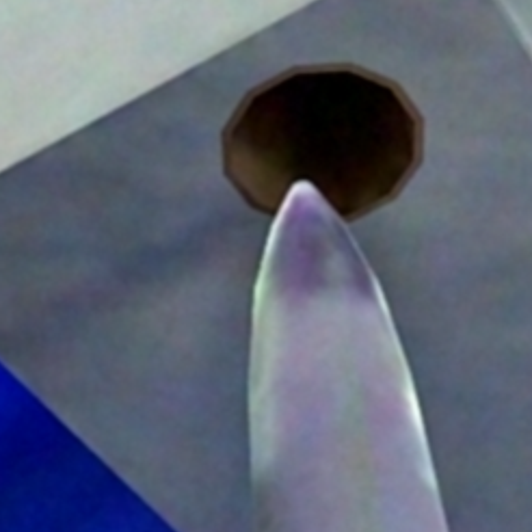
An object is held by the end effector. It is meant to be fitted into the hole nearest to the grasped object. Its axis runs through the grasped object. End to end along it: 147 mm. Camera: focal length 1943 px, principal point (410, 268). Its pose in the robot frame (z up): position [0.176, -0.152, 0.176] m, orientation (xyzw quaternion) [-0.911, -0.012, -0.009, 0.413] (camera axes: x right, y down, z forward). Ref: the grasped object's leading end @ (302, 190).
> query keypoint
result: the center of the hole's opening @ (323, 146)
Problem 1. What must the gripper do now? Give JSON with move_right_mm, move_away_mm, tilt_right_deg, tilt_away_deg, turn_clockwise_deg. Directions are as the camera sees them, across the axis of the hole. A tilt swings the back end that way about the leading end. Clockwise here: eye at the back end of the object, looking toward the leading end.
{"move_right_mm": 2.4, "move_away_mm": -2.1, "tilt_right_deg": 0, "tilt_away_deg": 1, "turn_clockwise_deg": 0}

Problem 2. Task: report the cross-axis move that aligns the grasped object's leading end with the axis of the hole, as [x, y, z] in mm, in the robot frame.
[2.2, 0.3, 2.4]

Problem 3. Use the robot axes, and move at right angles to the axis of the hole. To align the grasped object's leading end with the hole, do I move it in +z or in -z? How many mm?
2.4 mm +z

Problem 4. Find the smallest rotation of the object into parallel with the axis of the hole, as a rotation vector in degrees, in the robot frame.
[1, 0, 0]

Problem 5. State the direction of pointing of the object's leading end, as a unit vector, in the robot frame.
[-0.14, 0.99, -0.02]

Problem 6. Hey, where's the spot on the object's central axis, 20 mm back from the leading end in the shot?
(322, 340)

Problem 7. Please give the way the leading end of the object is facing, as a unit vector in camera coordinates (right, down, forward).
[-0.12, -0.64, 0.76]

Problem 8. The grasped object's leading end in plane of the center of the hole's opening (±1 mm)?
no

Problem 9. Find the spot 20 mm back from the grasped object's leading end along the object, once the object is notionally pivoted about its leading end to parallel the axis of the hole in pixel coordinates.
(323, 344)

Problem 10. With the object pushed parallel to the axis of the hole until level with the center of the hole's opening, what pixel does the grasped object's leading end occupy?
(299, 169)
